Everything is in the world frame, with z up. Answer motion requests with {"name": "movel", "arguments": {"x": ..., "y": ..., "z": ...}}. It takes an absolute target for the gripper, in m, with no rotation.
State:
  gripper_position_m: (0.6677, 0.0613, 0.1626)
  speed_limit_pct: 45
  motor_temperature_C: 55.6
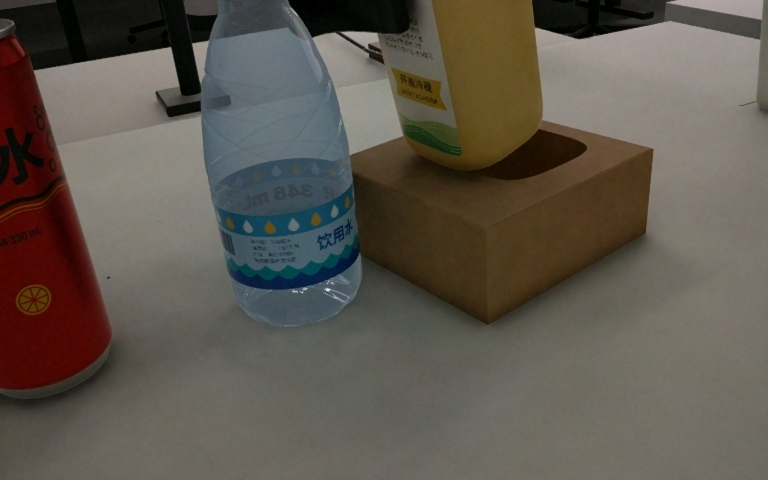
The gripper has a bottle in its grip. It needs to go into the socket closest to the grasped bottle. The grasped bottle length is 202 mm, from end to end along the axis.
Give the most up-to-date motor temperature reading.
55.6 C
